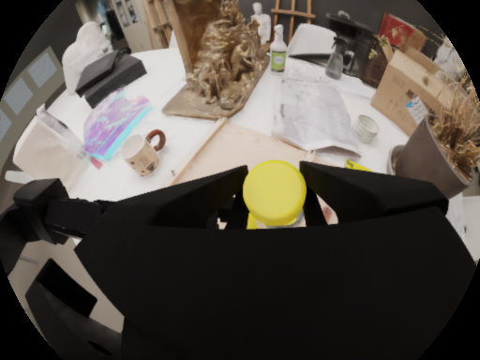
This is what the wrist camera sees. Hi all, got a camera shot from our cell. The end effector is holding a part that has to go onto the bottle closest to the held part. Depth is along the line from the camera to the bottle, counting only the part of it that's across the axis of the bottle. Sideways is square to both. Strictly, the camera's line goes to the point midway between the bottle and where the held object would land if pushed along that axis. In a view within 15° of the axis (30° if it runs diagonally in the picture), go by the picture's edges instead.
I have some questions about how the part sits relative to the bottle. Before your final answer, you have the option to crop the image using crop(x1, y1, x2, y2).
crop(230, 160, 330, 260)
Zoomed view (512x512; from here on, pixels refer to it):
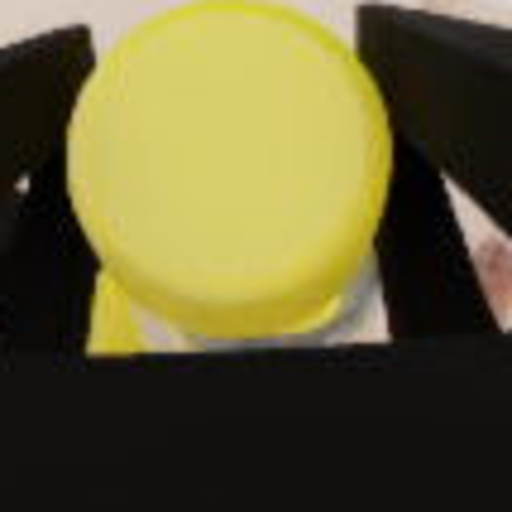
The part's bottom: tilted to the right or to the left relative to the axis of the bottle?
right
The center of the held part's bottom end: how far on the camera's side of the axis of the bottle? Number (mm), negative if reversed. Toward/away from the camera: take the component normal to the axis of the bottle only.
-1.1
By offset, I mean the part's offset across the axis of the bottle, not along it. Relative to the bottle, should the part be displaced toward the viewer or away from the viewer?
Toward the viewer
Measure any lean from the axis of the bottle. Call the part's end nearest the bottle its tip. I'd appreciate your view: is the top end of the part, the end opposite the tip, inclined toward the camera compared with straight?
Yes
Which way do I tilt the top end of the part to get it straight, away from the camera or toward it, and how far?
Away from the camera, 10 degrees
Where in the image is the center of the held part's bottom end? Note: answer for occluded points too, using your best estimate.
x=233, y=193
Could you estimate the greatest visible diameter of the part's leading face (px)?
288 px
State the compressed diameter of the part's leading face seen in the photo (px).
279 px
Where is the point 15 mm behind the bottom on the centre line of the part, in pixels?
x=228, y=150
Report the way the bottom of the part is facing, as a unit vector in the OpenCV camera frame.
[0.23, 0.35, 0.91]
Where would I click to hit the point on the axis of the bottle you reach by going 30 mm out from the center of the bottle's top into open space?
x=334, y=110
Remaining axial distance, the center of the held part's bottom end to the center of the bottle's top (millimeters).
4.4 mm
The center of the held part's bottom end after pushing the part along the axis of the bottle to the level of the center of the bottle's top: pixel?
x=229, y=208
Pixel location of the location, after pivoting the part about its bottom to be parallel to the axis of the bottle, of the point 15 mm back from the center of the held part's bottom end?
x=251, y=131
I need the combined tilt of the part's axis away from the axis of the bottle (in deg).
11°
